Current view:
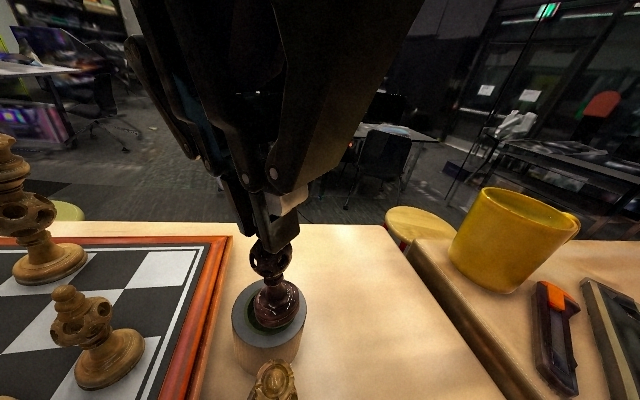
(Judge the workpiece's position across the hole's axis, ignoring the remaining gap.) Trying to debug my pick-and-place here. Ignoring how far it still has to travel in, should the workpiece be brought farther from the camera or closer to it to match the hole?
Farther
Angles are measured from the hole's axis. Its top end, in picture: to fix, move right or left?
right
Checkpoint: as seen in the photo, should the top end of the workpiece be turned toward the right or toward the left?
right
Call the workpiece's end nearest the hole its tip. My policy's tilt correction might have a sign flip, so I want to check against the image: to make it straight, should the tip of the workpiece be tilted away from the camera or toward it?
The tip should be tilted away from the camera.
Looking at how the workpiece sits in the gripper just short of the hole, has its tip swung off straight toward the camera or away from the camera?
Its tip has swung 6° toward the camera.
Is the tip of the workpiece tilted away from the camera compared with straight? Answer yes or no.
no
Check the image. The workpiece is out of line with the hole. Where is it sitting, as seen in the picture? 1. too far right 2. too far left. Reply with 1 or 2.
1
